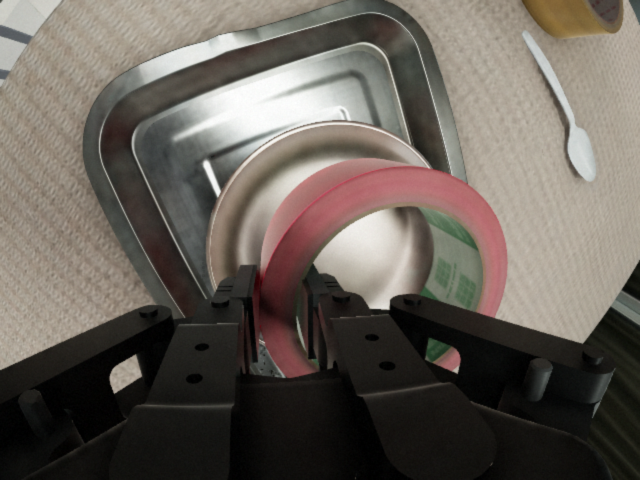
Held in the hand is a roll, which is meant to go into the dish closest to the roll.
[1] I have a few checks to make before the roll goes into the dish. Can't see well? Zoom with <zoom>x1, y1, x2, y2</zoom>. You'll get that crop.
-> <zoom>200, 50, 590, 440</zoom>
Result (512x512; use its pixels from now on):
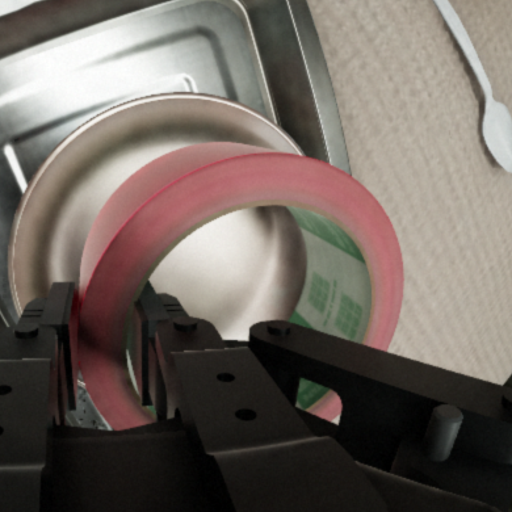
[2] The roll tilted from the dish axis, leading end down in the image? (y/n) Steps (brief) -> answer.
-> Leading end at (218, 281)
30 mm back along its center line: (246, 317)
If it were straight, that would be at (251, 319)
The difference has a component of 2.8 px up in the image
At about 2.84 px/mm, that's 2.8 / 2.84 = 1.0 mm
Its back end leans asin(1.0 / 30) = 2° that way, so its leading end points down in the image
So: Yes
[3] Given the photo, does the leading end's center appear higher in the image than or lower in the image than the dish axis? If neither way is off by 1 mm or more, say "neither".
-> Higher
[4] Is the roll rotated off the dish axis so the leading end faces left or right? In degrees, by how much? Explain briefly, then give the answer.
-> Leading end at (218, 281)
30 mm back along its center line: (246, 317)
If it were straight, that would be at (251, 319)
The difference has a component of 5.6 px left
At about 2.96 px/mm, that's 5.6 / 2.96 = 1.9 mm
Its back end leans asin(1.9 / 30) = 4° that way, so its leading end points right
So: Right, 4°
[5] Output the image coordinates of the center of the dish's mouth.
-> (184, 270)
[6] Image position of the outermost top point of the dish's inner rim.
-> (187, 99)
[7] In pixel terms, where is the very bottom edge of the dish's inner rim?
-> (180, 399)
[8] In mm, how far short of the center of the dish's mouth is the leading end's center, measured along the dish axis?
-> 16.8 mm
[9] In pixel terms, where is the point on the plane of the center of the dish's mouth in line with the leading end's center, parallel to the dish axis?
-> (204, 264)
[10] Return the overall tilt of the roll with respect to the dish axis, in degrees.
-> 4°
